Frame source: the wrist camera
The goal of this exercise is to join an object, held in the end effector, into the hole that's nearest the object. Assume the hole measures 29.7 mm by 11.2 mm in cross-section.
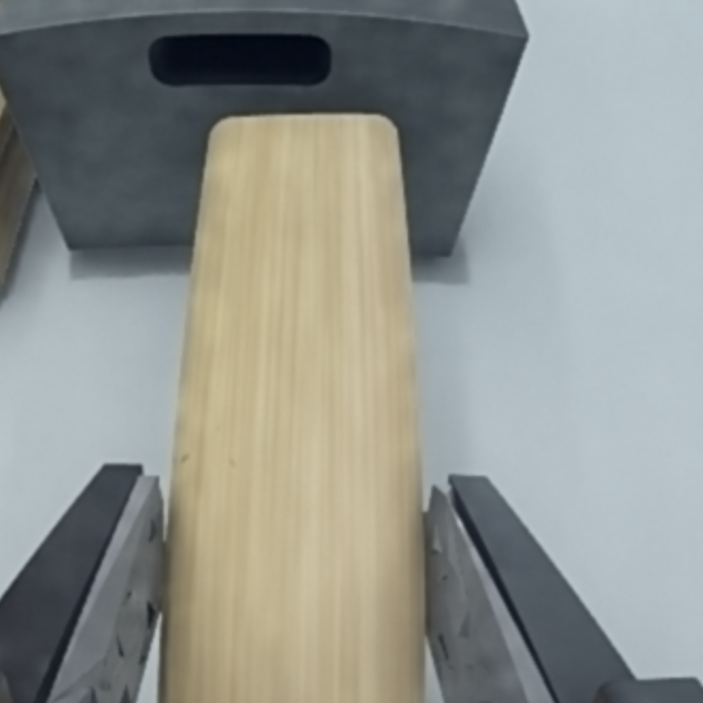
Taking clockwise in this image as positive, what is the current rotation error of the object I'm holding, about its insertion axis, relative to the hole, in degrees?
-4°

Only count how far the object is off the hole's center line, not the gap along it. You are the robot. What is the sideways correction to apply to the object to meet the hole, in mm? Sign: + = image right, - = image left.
-11.1 mm

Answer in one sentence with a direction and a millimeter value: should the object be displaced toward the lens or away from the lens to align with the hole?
It should be displaced 4.1 mm toward the lens.

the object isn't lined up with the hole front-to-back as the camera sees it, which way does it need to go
forward, toward the camera

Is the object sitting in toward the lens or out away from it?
out

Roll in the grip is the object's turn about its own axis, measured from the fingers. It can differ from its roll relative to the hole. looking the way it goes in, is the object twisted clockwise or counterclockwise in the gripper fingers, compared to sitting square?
counterclockwise

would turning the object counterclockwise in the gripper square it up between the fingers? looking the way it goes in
no

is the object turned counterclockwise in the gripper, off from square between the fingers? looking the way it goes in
yes
